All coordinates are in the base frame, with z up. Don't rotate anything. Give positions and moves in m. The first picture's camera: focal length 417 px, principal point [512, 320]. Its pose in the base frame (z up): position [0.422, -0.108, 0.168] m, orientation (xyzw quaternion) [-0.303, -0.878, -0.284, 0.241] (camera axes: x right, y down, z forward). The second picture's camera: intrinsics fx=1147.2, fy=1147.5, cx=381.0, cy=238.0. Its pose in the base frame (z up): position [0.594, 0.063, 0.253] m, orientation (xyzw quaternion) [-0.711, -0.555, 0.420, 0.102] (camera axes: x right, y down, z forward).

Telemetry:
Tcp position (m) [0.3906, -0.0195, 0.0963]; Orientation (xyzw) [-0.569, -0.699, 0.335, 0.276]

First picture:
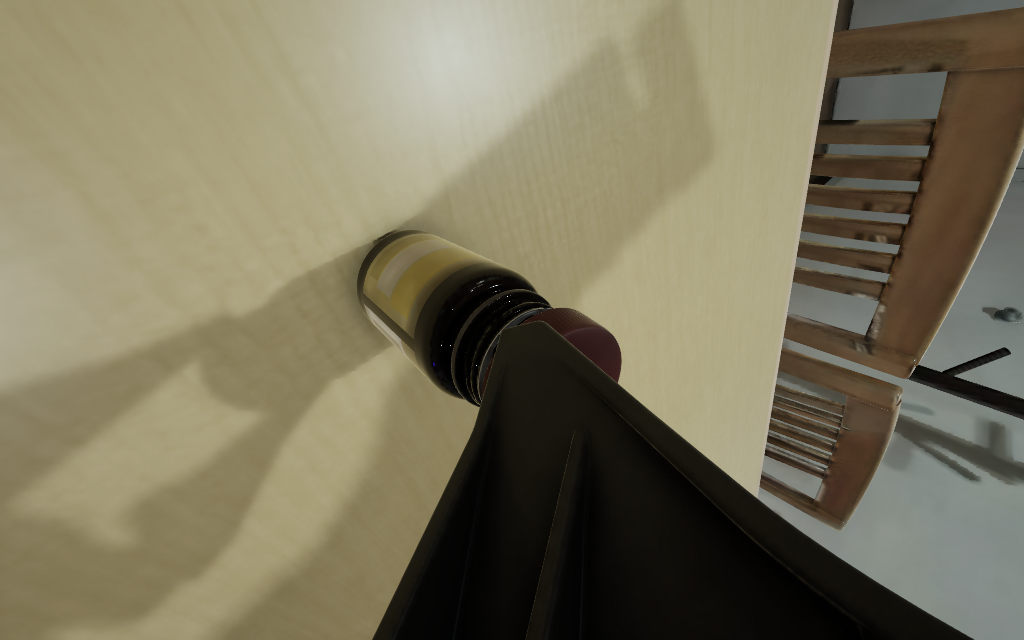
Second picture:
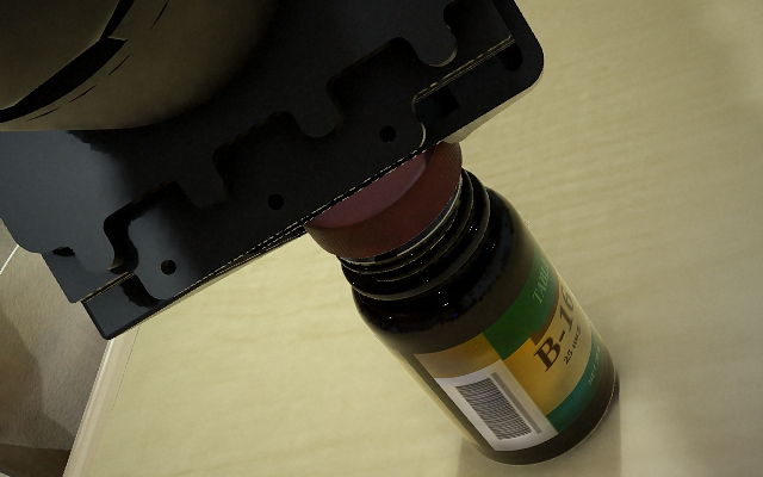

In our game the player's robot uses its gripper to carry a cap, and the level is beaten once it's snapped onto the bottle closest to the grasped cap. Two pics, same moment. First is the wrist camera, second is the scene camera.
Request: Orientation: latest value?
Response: [-0.569, -0.699, 0.335, 0.276]
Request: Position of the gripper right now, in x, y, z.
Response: [0.3906, -0.0195, 0.0963]
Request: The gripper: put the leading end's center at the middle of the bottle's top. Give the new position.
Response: [0.3912, -0.0199, 0.0919]
